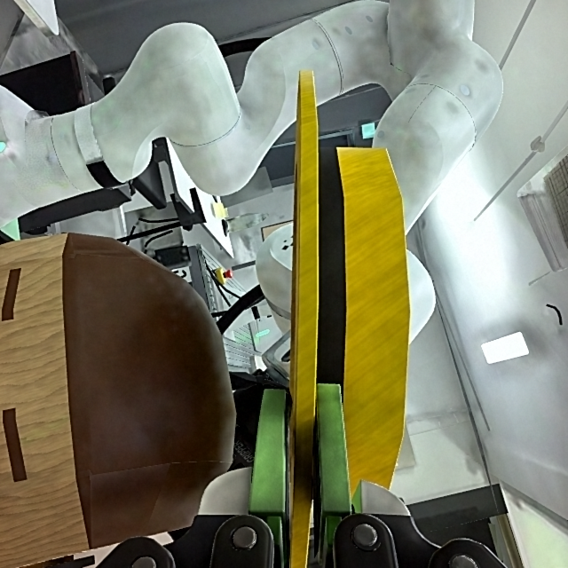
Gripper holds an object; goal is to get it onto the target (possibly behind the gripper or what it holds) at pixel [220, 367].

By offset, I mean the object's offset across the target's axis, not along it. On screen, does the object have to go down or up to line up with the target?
Down

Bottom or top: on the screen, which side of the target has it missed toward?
top

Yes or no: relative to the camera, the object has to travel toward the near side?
No

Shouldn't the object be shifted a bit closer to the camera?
No

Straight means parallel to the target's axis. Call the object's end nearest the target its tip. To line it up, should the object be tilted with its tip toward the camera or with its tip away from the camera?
Tilt it 4.8° with its tip away from the camera.

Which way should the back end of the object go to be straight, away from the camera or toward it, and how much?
Toward the camera, 4.8 degrees.

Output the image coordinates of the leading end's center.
(292, 320)

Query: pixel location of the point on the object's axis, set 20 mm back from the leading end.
(338, 321)

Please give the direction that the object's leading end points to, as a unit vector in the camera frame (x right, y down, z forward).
[-1.00, -0.02, 0.01]

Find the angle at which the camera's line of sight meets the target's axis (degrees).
77.5

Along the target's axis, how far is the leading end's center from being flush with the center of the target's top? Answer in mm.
39.3 mm

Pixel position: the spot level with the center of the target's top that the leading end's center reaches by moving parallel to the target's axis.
(206, 343)
